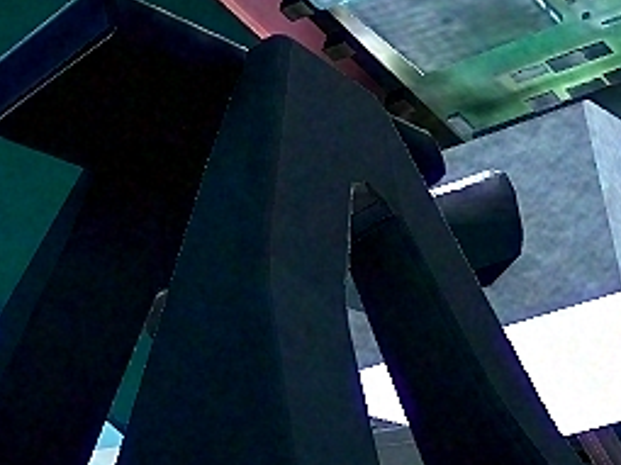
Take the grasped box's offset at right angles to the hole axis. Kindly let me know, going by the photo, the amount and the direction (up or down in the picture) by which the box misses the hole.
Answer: Up, 2.9 mm

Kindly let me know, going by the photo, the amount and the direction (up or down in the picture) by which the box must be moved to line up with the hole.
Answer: Down, 2.9 mm

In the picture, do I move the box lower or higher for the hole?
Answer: Move it lower in the picture.

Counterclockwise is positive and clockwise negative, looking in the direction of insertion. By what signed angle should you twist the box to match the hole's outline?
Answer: -12°

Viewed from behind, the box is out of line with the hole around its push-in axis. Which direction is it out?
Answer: Counterclockwise

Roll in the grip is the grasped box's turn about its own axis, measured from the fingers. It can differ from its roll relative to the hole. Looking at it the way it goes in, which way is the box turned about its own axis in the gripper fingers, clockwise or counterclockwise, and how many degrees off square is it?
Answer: 6° counterclockwise

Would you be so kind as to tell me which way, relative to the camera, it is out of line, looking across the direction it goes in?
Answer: Toward the camera

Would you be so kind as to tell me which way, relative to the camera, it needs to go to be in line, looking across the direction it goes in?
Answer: Away from the camera

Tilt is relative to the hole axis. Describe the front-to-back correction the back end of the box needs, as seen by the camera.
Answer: Leaning toward the camera

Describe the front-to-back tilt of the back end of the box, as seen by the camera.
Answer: Leaning away from the camera
